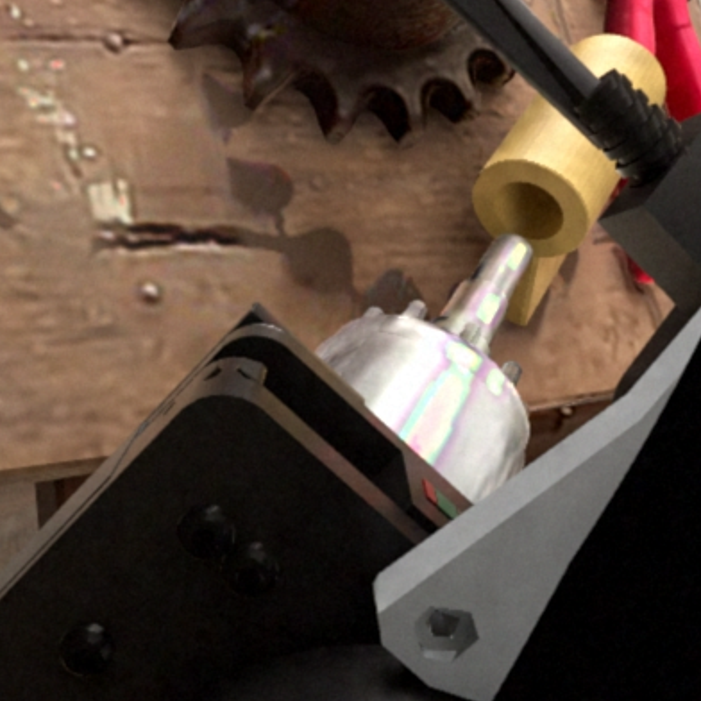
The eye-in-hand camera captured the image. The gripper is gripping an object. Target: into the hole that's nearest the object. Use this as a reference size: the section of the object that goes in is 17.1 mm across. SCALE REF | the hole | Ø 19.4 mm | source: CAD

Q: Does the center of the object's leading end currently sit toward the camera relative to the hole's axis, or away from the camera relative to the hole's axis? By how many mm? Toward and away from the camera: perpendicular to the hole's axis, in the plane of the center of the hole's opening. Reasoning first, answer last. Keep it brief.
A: Leading end at x=513, y=248, hole at x=527, y=211
Gap along the axis ≈ 5.7 mm
Pushed straight in, it lands at x=522, y=235
Its miss has a component of 23.2 px away from the camera
Scale that way ≈ 2.64 px/mm
Offset = 23.2 / 2.64 = 8.8 mm
Final answer: 8.8 mm away
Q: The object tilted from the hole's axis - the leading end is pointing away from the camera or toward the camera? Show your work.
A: Leading end at x=513, y=248
50 mm back along its center line: x=436, y=377
If it were straight, that would be at x=429, y=380
The difference has a component of 6.4 px toward the camera
At about 2.2 px/mm, that's 6.4 / 2.2 = 2.9 mm
Its rear end leans asin(2.9 / 50) = 3° that way, so its leading end points away from the camera
Final answer: away
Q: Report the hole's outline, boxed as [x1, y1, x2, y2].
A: [493, 181, 563, 240]
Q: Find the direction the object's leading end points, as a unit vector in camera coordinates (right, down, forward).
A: [0.50, -0.67, 0.55]
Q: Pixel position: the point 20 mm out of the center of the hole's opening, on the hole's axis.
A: x=496, y=260
